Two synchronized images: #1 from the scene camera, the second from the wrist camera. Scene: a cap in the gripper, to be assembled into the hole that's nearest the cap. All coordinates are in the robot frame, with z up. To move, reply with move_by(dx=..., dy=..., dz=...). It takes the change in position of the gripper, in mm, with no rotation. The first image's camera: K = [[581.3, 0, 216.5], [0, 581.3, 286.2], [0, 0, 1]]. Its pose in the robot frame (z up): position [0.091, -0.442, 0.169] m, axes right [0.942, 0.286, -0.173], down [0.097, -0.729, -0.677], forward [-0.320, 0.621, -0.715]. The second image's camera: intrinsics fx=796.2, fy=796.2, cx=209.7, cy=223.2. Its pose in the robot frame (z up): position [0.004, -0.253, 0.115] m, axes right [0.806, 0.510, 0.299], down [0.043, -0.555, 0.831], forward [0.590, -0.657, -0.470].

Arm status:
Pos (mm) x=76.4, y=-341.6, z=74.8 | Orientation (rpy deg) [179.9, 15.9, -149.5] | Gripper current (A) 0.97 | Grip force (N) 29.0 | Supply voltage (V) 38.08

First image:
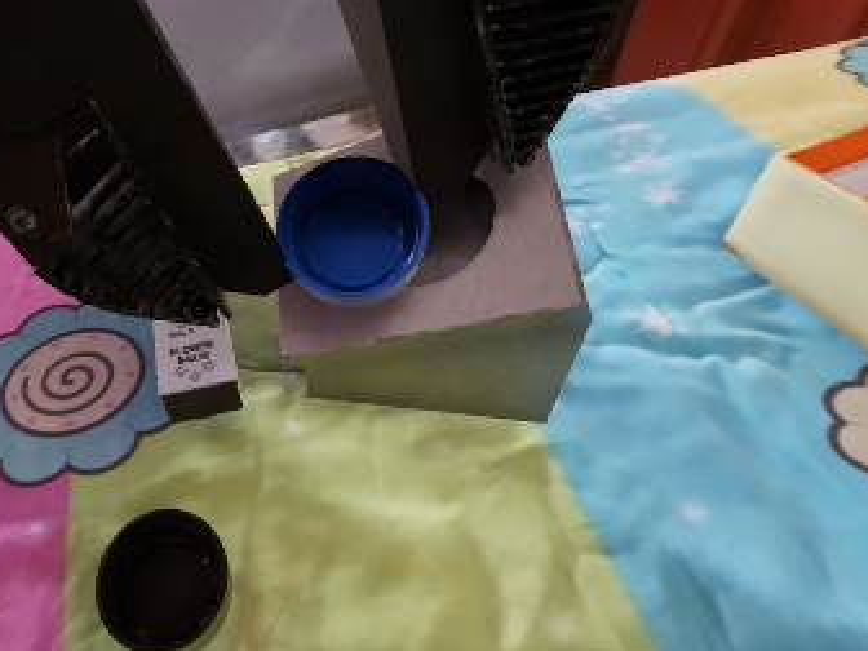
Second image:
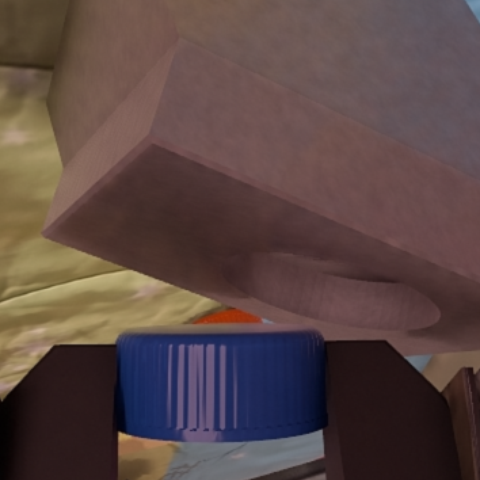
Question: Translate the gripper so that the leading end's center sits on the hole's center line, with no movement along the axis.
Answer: move_by(dx=10.7, dy=6.2, dz=7.7)
